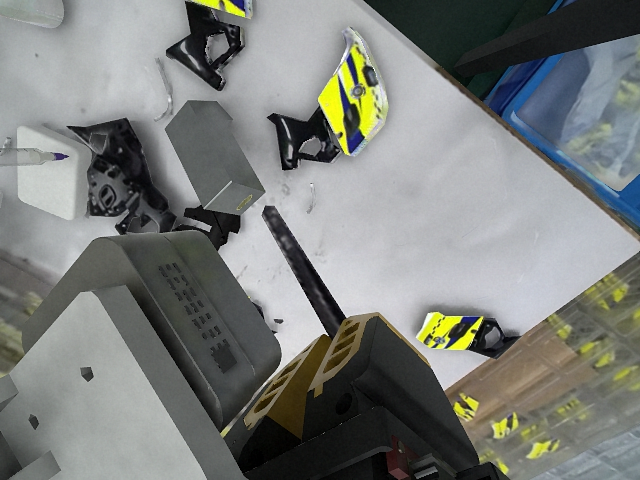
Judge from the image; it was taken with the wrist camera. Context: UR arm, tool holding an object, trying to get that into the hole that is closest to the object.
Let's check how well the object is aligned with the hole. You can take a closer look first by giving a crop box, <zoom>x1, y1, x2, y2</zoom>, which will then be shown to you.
<zoom>220, 150, 350, 280</zoom>
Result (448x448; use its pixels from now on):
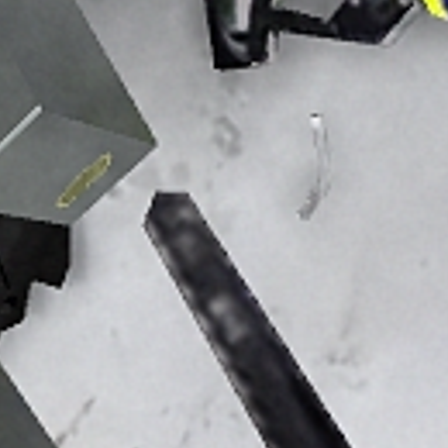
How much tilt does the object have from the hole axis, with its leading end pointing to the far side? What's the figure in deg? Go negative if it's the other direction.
-1
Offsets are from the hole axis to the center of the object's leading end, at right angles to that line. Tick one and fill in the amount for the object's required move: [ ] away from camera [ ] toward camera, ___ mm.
Away from camera, 2.2 mm
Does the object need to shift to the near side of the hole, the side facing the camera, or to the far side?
far
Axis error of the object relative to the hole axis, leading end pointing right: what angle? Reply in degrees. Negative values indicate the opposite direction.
-2
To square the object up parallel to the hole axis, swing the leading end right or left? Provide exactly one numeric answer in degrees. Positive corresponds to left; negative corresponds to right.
-2
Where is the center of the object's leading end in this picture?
x=154, y=193
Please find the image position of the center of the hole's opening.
x=84, y=180
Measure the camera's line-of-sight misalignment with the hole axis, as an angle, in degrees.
60°
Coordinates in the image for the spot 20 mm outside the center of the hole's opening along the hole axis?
x=133, y=270
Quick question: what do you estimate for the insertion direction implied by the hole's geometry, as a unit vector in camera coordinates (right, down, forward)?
[-0.50, -0.82, 0.29]
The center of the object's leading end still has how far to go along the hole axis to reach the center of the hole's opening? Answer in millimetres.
9.9 mm
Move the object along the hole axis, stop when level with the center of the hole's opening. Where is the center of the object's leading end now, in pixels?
x=129, y=150
